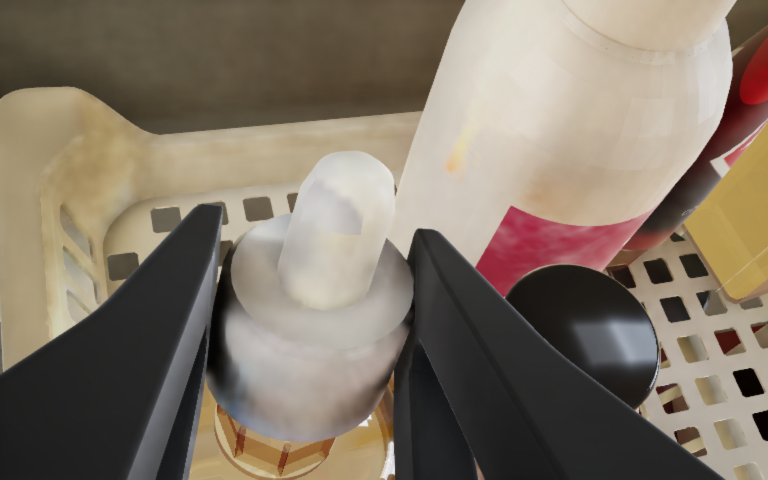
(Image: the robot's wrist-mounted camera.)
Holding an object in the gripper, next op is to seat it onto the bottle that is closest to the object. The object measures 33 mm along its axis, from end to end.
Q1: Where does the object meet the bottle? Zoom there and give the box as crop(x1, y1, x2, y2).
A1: crop(30, 40, 470, 480)
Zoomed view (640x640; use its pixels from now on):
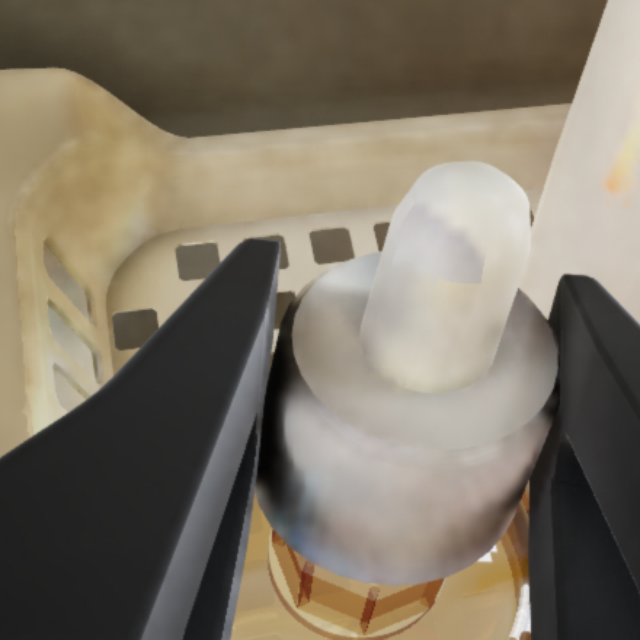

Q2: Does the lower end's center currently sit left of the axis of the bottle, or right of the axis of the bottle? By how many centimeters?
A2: 0.05 cm right

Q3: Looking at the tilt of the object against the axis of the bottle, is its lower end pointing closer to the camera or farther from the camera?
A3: Closer

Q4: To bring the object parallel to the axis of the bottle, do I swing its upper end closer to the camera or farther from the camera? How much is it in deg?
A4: 15° closer

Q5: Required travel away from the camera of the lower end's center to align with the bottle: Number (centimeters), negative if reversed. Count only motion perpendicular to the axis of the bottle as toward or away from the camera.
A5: 0.15

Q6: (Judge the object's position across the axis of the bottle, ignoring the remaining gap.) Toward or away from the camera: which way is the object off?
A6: Toward the camera
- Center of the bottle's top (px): (374, 502)
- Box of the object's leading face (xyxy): [251, 364, 520, 585]
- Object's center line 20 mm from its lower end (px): (420, 316)
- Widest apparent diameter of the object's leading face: 271 px
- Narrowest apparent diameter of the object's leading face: 218 px
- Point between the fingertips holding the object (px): (413, 312)
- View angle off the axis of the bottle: 21°
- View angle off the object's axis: 37°
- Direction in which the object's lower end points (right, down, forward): [-0.20, 0.70, 0.69]
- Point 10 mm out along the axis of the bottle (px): (383, 464)
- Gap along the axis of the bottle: 1.36 cm
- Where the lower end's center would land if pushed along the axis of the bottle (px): (375, 517)
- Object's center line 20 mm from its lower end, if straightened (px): (413, 369)
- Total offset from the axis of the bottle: 0.16 cm
